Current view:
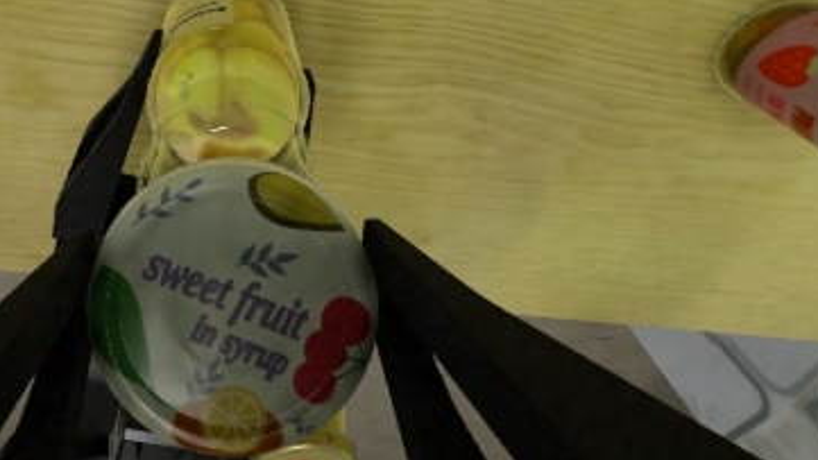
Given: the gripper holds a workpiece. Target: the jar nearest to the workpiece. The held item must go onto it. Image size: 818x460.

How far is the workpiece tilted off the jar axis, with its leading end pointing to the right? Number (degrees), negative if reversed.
0

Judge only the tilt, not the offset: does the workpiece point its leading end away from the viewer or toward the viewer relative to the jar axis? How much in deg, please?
31° away

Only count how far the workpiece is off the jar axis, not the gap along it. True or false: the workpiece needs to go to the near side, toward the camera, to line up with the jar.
False
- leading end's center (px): (231, 294)
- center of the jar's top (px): (229, 200)
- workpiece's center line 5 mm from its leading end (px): (232, 305)
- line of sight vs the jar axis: 45°
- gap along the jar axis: 39 mm
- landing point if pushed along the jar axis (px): (229, 170)
